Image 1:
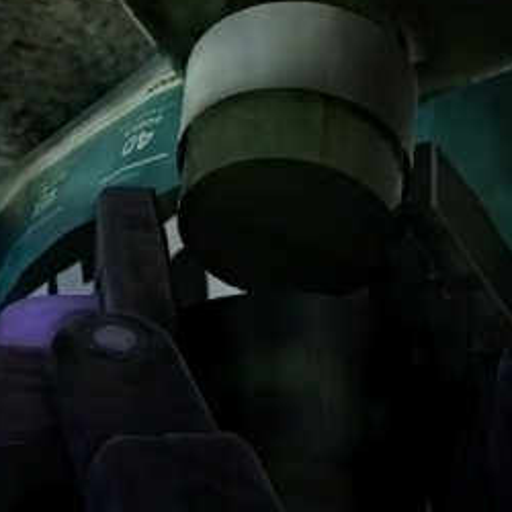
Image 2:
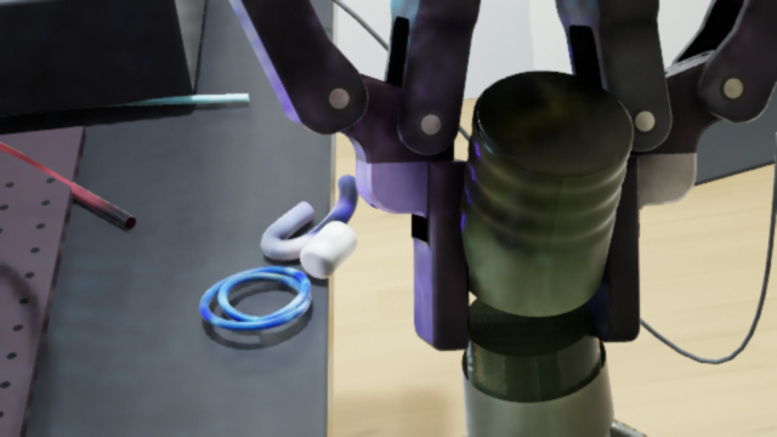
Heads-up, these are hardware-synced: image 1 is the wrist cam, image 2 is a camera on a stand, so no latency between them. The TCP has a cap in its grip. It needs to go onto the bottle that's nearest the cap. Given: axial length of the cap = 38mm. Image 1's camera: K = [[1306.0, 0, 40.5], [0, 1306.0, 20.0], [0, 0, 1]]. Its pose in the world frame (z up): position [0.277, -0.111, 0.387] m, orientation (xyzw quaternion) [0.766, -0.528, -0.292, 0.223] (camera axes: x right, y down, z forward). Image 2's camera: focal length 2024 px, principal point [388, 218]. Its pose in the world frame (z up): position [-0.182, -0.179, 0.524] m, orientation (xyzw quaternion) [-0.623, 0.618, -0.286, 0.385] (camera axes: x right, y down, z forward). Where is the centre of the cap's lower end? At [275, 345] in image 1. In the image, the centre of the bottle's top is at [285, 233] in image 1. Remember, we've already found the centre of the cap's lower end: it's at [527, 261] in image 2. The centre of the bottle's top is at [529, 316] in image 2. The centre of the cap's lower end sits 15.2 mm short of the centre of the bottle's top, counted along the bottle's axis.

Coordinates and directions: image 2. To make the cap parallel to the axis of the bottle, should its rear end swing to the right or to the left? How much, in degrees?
left, 12°
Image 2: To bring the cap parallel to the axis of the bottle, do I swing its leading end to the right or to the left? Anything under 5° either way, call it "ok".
right
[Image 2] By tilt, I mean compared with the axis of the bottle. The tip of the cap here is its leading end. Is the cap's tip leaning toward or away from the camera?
It's leaning away from the camera.
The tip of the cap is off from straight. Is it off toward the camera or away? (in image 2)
away
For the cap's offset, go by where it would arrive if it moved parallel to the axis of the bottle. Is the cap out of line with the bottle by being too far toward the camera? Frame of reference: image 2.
Yes
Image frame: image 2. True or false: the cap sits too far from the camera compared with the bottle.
False
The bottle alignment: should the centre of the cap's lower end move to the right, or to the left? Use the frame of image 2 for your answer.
left
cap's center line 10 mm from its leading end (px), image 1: [280, 430]
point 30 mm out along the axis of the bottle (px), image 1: [264, 447]
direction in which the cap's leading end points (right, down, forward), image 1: [0.05, -0.81, 0.58]
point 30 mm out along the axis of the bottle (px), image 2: [517, 194]
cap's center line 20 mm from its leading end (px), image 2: [541, 188]
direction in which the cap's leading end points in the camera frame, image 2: [-0.09, 0.72, 0.69]
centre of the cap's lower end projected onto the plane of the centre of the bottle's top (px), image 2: [533, 322]
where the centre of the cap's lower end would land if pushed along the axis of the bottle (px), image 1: [285, 244]
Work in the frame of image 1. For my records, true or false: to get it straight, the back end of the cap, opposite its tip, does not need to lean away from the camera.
True
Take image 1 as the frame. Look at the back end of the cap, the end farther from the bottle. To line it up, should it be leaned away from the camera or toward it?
Toward it
